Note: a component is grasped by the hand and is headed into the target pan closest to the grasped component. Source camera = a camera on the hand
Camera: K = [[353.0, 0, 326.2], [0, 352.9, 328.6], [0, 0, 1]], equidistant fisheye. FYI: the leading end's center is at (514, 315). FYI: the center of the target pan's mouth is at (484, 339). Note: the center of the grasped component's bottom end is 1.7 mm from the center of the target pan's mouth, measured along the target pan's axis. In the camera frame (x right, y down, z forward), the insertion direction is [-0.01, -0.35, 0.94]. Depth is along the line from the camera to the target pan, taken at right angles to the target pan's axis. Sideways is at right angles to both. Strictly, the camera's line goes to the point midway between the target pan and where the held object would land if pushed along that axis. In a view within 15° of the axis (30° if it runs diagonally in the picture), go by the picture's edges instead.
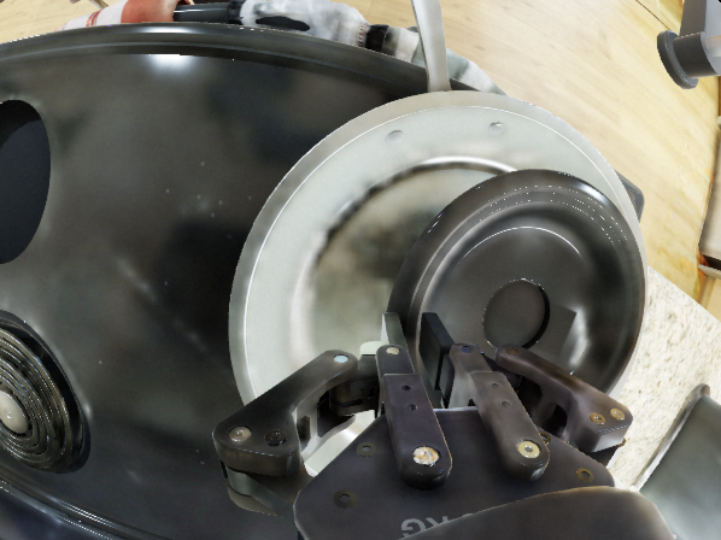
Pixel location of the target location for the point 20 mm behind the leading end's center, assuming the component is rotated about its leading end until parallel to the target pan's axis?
(530, 326)
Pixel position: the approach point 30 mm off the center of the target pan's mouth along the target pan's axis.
(505, 359)
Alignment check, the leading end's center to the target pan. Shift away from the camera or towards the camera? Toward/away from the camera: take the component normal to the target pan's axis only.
Towards
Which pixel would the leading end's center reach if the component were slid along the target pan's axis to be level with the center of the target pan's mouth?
(513, 314)
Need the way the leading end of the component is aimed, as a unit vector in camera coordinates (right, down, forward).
[-0.02, -0.37, 0.93]
